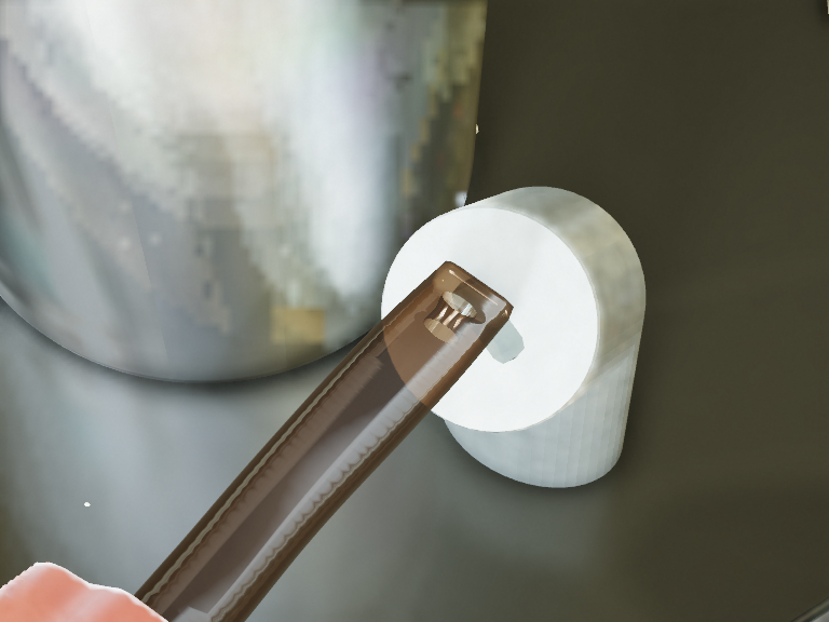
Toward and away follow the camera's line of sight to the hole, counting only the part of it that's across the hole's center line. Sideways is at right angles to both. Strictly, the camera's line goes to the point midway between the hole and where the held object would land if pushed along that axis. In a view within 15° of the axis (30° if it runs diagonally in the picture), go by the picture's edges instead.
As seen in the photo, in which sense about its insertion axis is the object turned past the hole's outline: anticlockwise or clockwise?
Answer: anticlockwise

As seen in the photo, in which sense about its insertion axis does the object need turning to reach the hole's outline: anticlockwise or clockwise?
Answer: clockwise

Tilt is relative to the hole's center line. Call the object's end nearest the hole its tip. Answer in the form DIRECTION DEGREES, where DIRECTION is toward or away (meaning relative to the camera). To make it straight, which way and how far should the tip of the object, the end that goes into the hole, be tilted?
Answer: toward 3

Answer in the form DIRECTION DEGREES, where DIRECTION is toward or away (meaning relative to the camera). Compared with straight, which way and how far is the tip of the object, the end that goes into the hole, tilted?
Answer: away 3

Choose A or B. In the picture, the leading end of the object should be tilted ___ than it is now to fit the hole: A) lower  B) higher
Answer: A

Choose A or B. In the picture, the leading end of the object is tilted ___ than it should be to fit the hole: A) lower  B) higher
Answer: B

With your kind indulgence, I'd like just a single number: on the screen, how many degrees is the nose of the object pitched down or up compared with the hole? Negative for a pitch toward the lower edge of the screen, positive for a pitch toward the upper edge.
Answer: +7°

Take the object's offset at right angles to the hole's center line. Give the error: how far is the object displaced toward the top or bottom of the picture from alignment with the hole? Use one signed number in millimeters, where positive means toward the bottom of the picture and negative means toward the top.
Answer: -5.8 mm

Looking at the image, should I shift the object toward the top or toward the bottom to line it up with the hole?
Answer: Shift it toward the bottom of the image.

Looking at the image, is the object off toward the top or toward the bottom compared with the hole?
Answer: It's off toward the top of the image.
